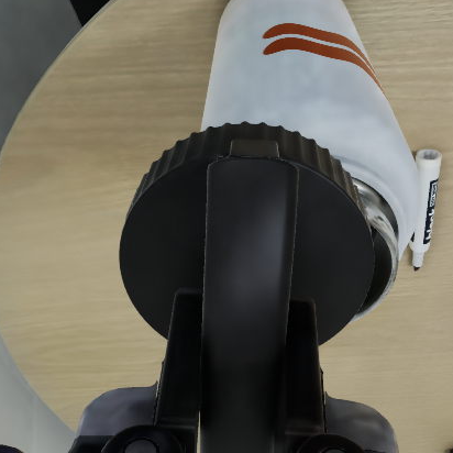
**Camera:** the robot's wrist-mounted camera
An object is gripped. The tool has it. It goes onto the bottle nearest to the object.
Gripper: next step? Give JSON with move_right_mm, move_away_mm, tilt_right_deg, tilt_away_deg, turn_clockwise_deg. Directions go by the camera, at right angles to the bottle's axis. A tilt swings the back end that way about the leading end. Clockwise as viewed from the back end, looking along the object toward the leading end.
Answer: {"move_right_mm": 19.5, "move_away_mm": 27.8, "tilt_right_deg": 0, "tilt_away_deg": 8, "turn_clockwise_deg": 0}
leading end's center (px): x=248, y=230
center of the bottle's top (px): x=312, y=273
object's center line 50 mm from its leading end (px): x=242, y=346
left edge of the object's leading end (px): x=133, y=236
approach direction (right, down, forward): [0.00, -0.56, 0.83]
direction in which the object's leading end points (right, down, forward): [0.01, -0.44, 0.90]
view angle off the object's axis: 31 degrees
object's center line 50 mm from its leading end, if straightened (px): x=245, y=368
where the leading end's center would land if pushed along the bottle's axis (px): x=248, y=211
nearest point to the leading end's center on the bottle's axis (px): x=315, y=293
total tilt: 8 degrees
